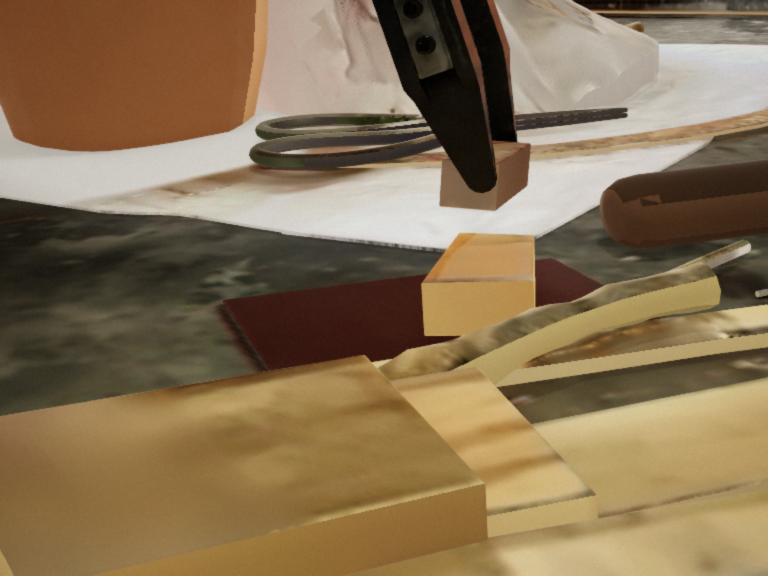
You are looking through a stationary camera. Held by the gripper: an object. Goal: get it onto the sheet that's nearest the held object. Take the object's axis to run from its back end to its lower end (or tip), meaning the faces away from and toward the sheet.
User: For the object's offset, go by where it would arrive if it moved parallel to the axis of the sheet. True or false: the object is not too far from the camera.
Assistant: True
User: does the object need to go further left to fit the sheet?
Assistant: yes
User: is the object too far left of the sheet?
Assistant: no
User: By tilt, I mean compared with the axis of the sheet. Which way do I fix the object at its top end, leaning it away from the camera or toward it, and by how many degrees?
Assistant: Toward the camera, 3°
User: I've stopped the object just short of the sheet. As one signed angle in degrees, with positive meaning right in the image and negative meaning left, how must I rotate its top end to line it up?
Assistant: -6°
